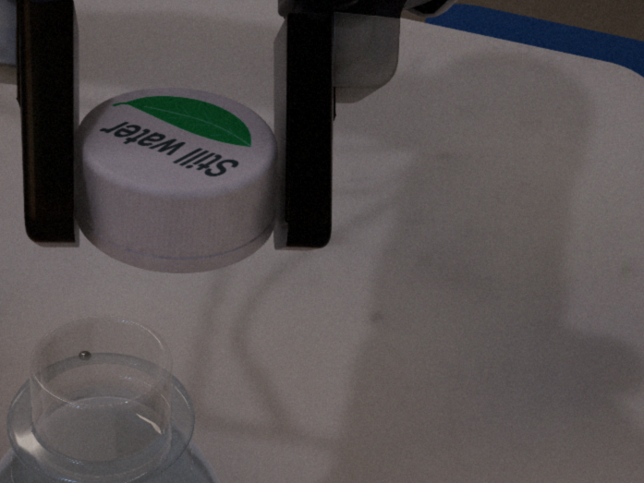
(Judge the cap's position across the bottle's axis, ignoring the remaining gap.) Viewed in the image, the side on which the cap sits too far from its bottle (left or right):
Right
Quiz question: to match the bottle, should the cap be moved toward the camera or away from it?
Toward it
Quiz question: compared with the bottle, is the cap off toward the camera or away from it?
Away from it
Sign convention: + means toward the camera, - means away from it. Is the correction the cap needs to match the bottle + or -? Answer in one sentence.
The correction is +.
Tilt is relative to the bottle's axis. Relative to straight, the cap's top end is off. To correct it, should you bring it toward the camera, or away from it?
toward
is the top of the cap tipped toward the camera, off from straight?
no
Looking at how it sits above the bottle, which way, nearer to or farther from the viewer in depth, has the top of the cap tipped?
Away from the viewer
